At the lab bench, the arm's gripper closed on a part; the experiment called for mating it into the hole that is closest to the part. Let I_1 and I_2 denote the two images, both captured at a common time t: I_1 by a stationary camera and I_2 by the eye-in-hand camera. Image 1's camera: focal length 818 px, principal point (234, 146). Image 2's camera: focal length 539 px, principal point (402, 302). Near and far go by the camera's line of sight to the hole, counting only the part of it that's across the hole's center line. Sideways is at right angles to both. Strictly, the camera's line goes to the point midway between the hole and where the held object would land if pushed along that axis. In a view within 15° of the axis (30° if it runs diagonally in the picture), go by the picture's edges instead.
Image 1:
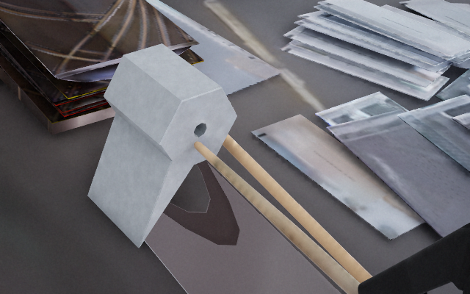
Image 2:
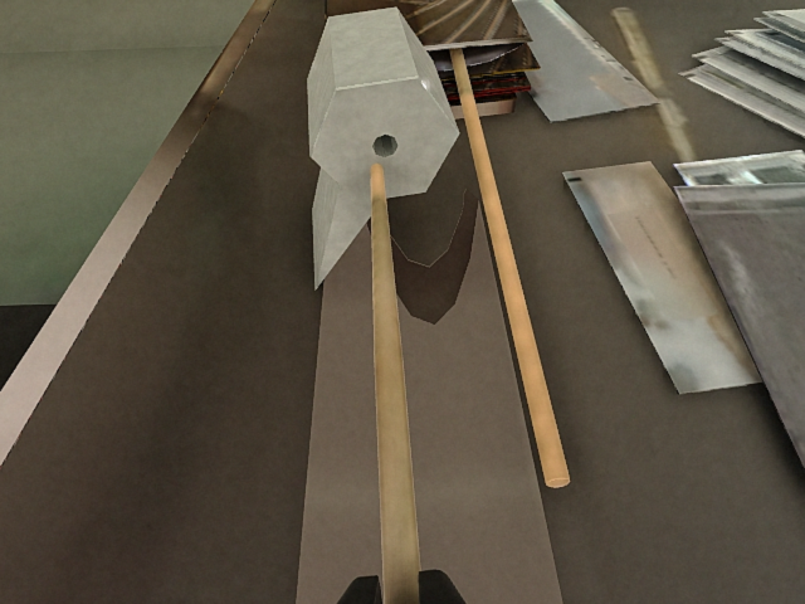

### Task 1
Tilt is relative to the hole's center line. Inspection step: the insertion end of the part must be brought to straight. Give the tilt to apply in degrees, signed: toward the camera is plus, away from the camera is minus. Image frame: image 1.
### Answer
3°

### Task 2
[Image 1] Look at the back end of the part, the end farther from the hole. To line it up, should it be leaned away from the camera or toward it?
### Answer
Away

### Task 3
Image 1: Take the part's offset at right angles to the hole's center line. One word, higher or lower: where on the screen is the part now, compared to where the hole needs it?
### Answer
lower

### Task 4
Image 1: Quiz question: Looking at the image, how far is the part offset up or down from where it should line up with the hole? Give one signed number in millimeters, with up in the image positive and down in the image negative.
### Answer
-5.1 mm

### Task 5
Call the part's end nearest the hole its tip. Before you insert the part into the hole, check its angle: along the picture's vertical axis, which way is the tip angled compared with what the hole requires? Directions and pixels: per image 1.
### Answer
Up

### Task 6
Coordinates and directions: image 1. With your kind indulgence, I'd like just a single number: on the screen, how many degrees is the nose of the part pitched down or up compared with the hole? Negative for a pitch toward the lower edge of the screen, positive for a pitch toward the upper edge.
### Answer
+2°
